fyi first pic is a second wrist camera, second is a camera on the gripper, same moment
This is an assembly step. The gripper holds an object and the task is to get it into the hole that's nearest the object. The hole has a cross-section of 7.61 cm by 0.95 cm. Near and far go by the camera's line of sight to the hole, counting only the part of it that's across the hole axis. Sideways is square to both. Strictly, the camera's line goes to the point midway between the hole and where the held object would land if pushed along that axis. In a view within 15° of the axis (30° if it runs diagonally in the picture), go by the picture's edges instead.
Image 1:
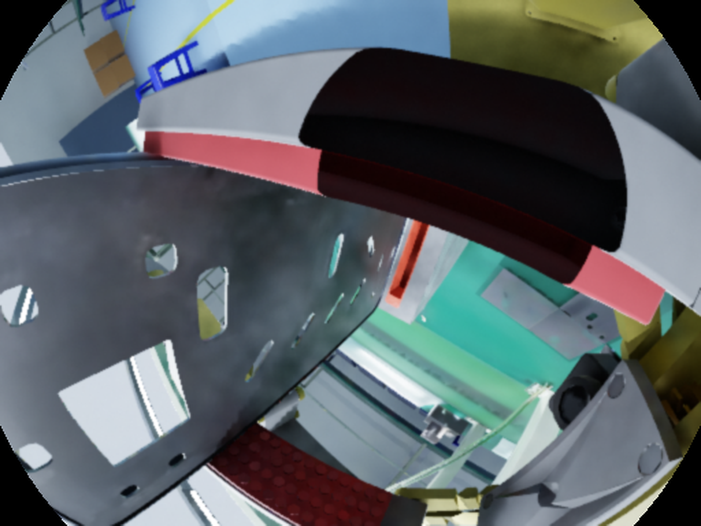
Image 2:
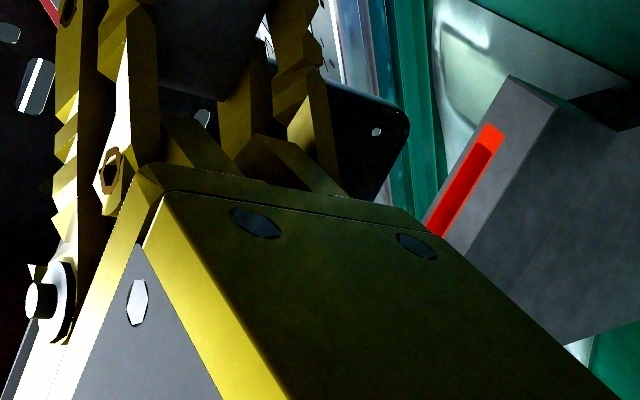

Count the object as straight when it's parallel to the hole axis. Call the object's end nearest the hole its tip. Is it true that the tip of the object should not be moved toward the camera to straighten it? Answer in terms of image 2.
No

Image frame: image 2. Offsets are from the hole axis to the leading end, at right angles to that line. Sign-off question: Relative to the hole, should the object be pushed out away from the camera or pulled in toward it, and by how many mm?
In toward the camera, 2.8 mm

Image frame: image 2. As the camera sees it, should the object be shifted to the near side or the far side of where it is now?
the near side

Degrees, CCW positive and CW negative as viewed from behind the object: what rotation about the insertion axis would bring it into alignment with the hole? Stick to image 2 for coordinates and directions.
-2°

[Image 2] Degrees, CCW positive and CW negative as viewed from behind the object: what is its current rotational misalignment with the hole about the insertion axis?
2°

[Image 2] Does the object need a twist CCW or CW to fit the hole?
It needs a 2° twist CW.

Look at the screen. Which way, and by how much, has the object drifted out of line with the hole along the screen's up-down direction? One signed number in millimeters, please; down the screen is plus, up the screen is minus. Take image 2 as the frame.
-3.9 mm
